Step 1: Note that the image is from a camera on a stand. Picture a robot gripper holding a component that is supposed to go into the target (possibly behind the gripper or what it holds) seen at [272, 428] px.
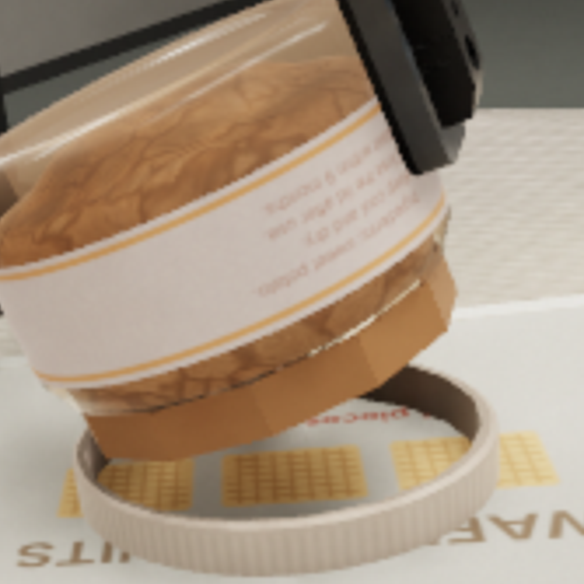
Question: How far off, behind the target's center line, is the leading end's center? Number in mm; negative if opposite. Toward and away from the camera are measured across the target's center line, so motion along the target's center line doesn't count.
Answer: +0.9

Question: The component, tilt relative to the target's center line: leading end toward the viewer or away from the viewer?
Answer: Toward

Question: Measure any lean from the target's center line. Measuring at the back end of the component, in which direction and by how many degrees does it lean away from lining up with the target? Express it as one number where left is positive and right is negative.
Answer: +16°

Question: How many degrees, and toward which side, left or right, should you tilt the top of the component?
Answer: 16 degrees, right

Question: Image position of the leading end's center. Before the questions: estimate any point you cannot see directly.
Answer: (263, 364)

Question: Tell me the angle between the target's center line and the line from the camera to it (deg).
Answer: 65°

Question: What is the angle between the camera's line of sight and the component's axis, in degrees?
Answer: 71°

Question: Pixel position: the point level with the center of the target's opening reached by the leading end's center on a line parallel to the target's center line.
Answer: (270, 426)
